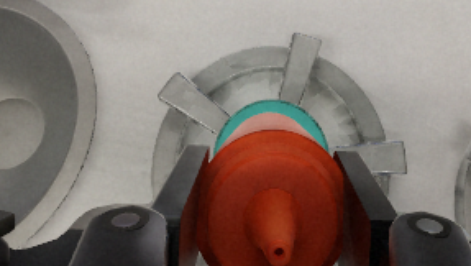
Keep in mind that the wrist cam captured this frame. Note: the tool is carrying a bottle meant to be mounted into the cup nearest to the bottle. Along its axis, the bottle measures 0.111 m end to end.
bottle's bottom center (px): (269, 156)
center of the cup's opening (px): (271, 158)
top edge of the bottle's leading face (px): (270, 112)
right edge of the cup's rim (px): (327, 158)
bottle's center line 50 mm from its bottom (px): (270, 181)
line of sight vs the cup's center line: 2°
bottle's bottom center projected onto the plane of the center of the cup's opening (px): (269, 156)
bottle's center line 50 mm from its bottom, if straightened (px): (268, 151)

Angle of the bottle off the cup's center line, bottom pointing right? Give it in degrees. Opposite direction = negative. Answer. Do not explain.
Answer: -1

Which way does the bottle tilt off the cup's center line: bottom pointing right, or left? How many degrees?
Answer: left, 1°

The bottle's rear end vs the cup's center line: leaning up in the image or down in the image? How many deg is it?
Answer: down, 10°

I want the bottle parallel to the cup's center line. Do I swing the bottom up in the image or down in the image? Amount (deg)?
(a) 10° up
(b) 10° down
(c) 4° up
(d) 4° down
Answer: b

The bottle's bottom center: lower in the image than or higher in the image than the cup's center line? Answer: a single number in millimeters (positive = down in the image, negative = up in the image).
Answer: -0.4
